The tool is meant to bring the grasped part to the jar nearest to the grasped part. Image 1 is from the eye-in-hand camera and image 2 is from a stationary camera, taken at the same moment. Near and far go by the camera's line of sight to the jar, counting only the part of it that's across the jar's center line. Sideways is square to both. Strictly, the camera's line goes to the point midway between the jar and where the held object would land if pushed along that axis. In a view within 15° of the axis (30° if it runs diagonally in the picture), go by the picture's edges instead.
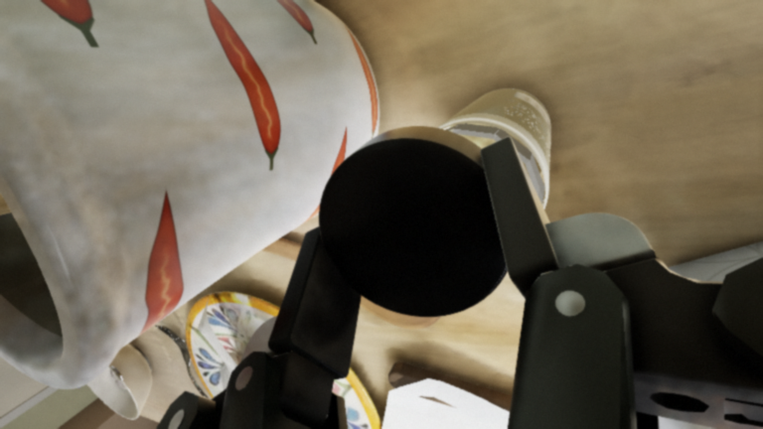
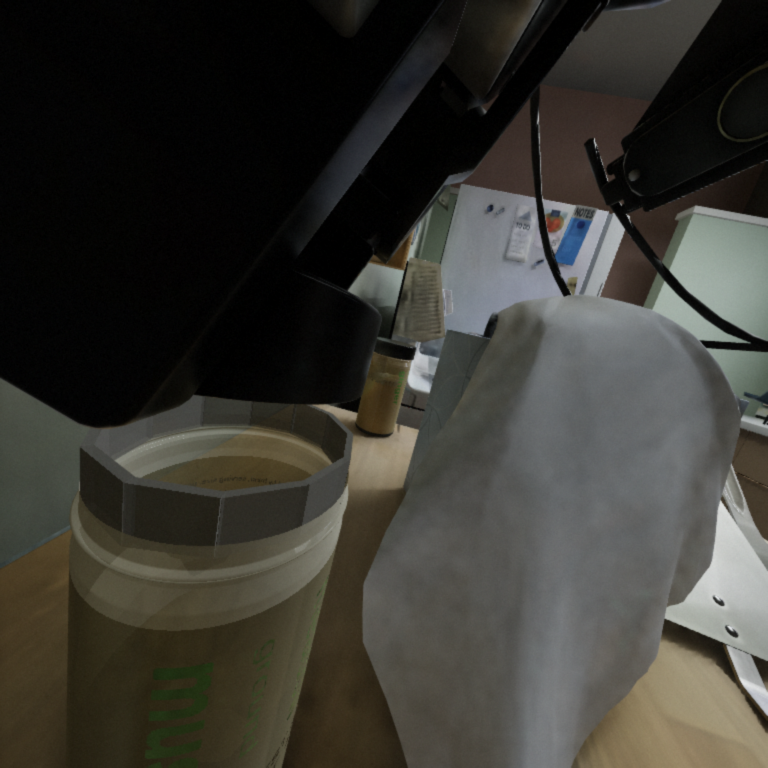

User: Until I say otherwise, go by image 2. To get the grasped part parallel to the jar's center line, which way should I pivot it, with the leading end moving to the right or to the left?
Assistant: Right
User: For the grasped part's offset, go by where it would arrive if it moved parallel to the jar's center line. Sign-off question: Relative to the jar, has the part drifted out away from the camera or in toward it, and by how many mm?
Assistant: In toward the camera, 6.0 mm
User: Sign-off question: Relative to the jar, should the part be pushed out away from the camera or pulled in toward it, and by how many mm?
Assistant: Out away from the camera, 6.0 mm
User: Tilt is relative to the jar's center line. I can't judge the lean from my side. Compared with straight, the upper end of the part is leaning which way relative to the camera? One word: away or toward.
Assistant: away
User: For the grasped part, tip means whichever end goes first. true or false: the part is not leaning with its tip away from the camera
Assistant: true
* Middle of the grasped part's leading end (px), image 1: [418, 216]
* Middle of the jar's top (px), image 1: [462, 202]
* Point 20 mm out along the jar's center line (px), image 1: [445, 229]
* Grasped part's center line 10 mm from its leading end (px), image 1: [410, 232]
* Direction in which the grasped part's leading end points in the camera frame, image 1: [0.31, -0.41, 0.86]
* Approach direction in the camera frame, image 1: [0.42, -0.39, 0.82]
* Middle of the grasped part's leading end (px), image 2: [207, 353]
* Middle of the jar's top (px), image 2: [243, 425]
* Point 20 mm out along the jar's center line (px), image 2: [256, 323]
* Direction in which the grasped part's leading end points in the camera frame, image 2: [-0.27, 0.96, 0.11]
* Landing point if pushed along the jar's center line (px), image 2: [199, 438]
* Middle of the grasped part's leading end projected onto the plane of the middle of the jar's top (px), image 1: [434, 198]
